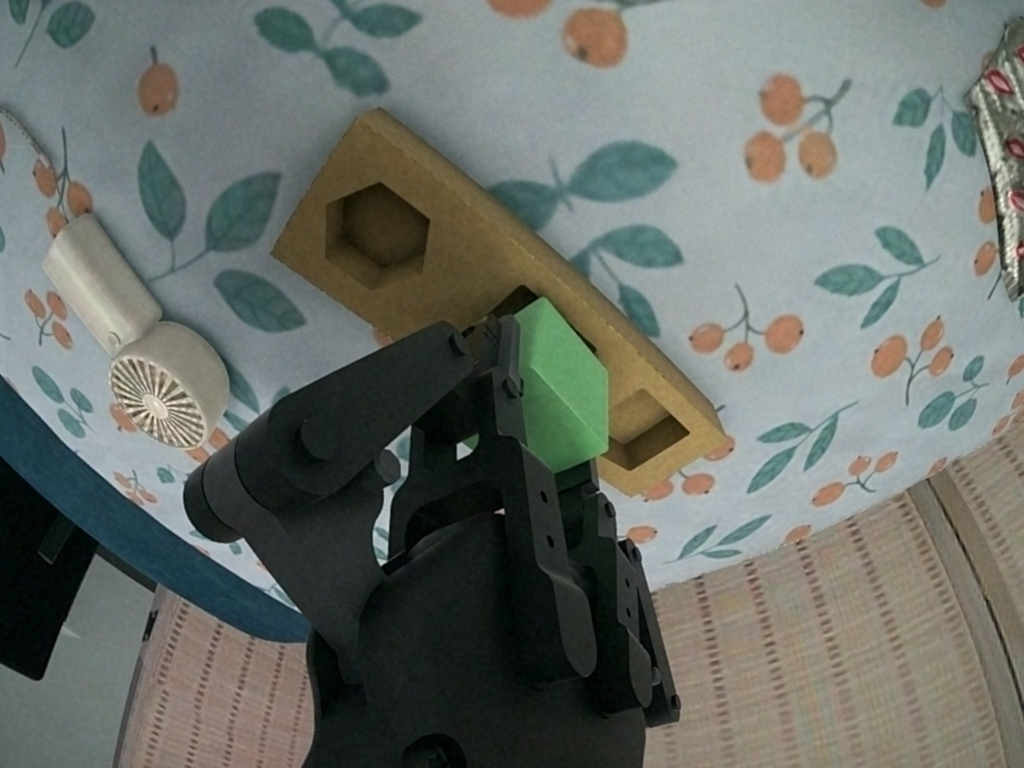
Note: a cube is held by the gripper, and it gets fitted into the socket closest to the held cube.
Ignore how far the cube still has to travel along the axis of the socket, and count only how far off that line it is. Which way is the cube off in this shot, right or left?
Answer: It's off to the right.
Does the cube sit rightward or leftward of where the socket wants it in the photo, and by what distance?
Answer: Rightward, 4.3 mm
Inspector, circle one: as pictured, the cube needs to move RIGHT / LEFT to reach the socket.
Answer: Left
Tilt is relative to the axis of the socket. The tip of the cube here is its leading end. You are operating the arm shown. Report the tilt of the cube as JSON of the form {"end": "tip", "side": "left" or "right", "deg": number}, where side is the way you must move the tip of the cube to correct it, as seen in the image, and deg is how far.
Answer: {"end": "tip", "side": "left", "deg": 7.9}
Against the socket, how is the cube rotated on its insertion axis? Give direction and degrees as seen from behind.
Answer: Clockwise 5.9°
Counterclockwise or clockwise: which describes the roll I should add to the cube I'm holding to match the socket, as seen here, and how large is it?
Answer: Counterclockwise, 5.9°.
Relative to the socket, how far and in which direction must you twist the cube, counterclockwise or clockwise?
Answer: Twist it 5.9° counterclockwise.
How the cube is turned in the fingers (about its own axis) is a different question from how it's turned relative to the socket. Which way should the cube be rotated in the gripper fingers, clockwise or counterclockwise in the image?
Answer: Clockwise
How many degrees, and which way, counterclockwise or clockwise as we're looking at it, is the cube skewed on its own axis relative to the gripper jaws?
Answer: 6.9 degrees counterclockwise
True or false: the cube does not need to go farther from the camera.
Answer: True
